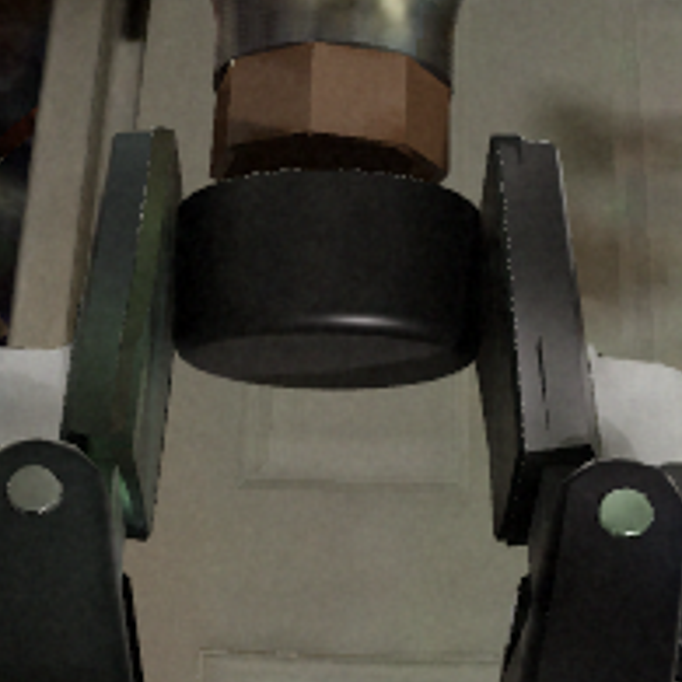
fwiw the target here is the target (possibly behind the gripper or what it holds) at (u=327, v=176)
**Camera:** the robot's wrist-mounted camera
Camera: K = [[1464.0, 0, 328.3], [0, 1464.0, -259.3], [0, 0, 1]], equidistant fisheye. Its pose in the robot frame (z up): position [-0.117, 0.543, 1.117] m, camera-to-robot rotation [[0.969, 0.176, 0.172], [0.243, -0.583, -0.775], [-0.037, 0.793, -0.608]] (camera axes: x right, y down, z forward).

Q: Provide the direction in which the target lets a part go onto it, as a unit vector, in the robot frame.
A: [0.00, 0.00, -1.00]
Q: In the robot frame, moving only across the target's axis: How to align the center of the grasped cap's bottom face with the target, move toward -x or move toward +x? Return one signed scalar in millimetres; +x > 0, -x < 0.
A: 0.3
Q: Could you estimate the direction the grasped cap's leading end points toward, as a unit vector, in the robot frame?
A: [-0.02, 0.01, -1.00]
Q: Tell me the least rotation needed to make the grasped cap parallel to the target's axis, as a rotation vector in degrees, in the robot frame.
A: [-1, -1, 0]
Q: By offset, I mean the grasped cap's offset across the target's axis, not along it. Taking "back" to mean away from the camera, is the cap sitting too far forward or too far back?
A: too far forward
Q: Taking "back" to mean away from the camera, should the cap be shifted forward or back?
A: back
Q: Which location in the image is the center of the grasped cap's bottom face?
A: (328, 218)
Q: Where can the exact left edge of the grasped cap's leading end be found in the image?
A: (177, 213)
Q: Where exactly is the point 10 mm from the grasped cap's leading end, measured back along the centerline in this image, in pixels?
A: (326, 311)
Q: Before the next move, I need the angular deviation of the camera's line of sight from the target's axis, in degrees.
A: 70
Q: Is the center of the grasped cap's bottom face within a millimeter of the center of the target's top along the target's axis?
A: no
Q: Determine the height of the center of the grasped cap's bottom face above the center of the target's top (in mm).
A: 5.6
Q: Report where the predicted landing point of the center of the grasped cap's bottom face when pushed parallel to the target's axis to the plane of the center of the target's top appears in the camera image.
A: (330, 168)
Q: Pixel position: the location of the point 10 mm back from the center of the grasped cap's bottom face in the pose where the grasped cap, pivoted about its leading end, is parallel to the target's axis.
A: (325, 311)
